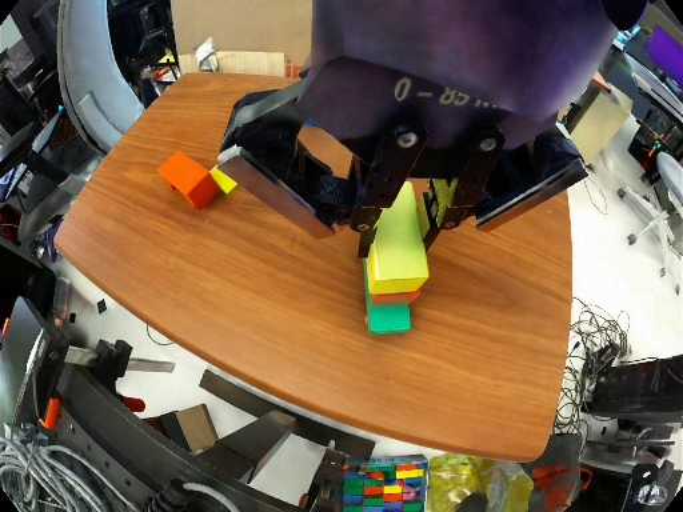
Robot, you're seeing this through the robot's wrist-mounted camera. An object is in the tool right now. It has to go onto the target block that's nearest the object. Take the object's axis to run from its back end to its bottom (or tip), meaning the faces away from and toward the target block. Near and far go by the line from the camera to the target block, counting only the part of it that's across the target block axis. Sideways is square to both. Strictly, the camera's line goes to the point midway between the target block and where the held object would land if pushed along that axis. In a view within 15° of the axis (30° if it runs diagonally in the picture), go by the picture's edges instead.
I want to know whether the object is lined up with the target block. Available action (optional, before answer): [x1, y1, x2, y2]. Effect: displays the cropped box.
[330, 170, 500, 340]
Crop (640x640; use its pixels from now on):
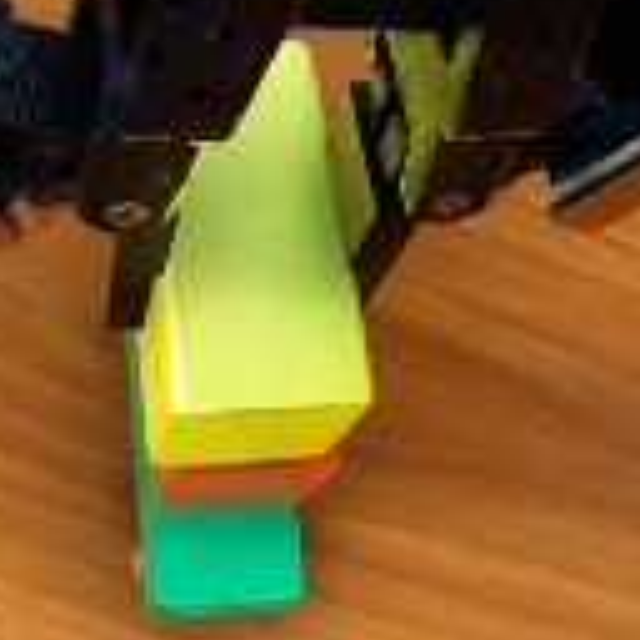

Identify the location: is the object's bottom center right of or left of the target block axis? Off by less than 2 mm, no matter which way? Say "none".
left

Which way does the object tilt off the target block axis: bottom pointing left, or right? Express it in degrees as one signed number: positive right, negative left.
0

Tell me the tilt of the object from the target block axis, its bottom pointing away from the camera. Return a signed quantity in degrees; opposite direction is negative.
+1

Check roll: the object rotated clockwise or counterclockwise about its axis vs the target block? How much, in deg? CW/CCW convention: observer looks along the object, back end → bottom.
0°
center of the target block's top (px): [243, 294]
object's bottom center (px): [218, 289]
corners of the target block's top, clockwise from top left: [144, 145], [298, 143], [348, 461], [174, 471]
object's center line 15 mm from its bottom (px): [233, 250]
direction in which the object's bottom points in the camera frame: [0.00, 0.38, 0.93]
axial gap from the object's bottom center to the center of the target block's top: 2 mm
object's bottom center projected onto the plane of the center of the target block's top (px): [217, 293]
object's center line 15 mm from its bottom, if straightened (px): [232, 248]
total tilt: 1°
